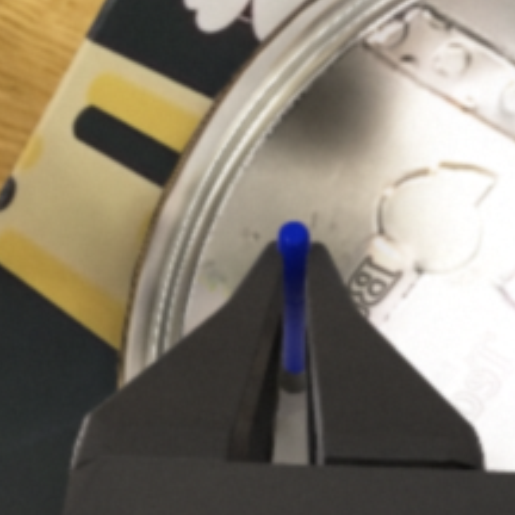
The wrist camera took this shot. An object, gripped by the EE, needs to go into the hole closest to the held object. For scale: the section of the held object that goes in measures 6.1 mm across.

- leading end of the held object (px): (296,362)
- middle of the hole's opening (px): (293,381)
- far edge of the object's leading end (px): (298,351)
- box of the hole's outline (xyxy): [279, 369, 308, 394]
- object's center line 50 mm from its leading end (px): (294,248)
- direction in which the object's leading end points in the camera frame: [0.02, 0.45, 0.89]
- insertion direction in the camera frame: [-0.12, 0.58, 0.81]
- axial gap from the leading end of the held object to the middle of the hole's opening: 5.4 mm
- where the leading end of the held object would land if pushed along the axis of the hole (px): (293,374)
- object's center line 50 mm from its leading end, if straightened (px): (329,218)
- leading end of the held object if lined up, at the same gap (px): (296,369)
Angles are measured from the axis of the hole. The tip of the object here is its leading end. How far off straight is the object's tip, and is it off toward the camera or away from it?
10°, away from the camera
